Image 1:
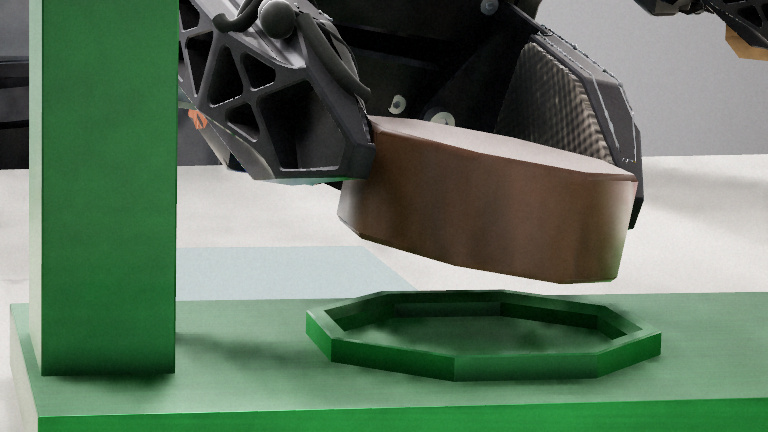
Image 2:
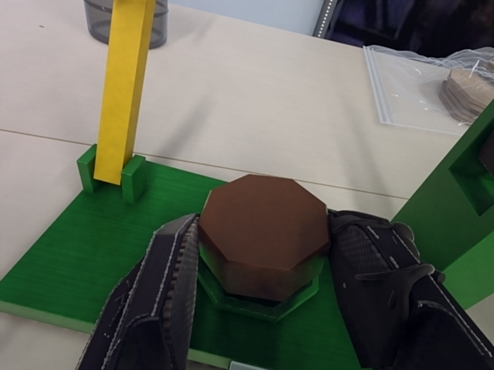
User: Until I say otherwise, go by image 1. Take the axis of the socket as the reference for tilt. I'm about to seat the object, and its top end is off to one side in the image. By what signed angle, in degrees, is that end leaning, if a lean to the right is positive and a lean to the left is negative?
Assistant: 10.1°

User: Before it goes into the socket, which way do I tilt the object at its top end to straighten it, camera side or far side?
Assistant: Camera side

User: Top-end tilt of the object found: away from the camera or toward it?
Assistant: The top end is tilted 1.9° away from the camera.

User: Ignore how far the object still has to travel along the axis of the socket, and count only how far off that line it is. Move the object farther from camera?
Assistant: No

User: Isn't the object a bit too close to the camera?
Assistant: No

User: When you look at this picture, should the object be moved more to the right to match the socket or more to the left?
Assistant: right
